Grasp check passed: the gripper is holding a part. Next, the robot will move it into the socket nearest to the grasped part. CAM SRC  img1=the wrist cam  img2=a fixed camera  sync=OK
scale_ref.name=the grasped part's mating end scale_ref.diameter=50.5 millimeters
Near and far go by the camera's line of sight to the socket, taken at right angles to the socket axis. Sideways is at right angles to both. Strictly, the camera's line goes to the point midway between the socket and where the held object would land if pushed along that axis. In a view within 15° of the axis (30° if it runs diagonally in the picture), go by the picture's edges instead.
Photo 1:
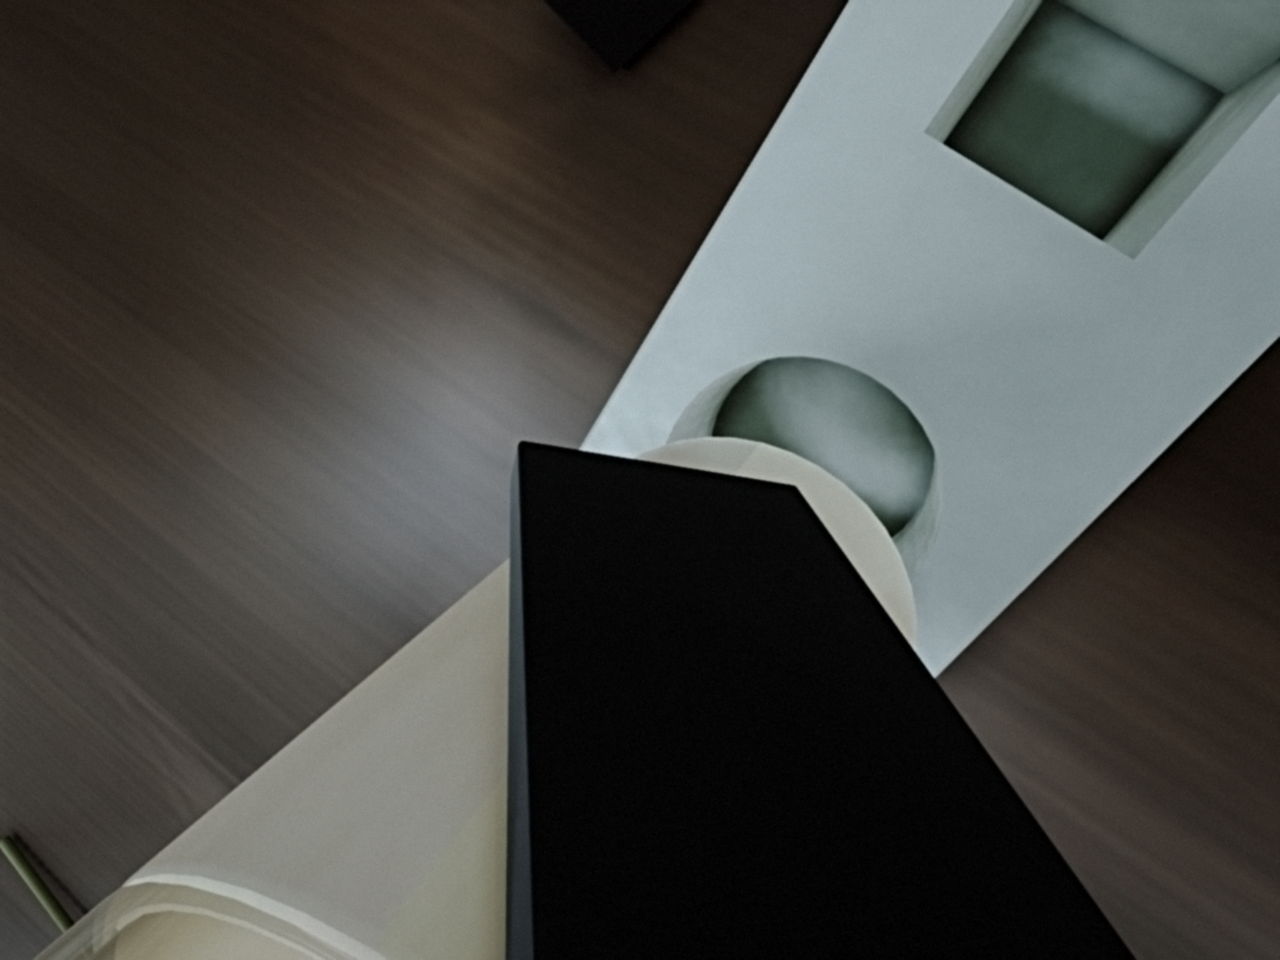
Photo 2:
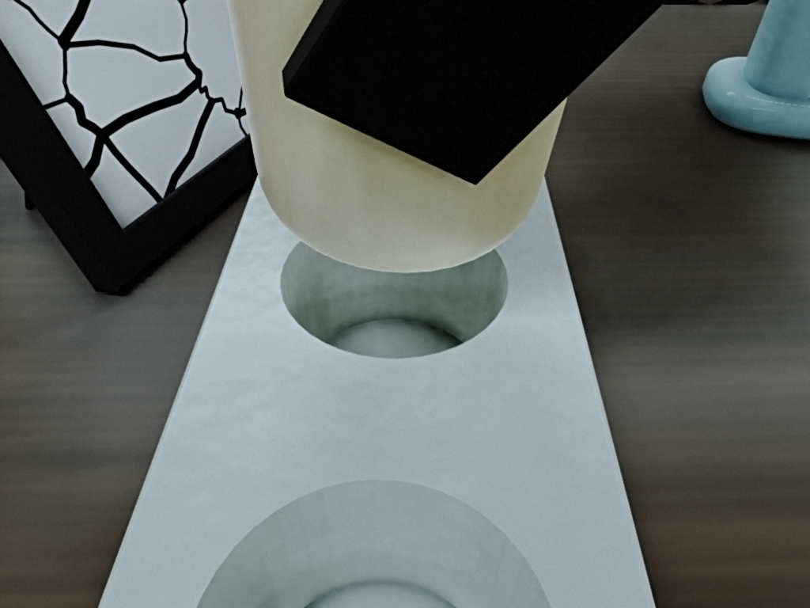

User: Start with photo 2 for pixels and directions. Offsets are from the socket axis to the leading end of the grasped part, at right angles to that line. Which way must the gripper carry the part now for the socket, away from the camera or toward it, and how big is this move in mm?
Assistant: Away from the camera, 8 mm.
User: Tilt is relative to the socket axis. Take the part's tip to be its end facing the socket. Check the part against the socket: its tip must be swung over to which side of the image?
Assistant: Right
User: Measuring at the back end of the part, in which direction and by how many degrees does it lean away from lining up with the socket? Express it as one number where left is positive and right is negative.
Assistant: -2°
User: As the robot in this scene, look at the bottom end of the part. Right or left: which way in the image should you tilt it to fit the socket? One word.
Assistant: right
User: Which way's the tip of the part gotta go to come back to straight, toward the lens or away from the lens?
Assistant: Toward
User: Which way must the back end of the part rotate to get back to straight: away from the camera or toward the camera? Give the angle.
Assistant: Away from the camera, 10°
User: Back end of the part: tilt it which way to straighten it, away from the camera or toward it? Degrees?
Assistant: Away from the camera, 10°
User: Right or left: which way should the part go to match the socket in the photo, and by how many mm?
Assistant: Left, 1 mm
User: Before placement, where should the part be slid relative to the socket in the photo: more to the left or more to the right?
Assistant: It should be slid more to the left.
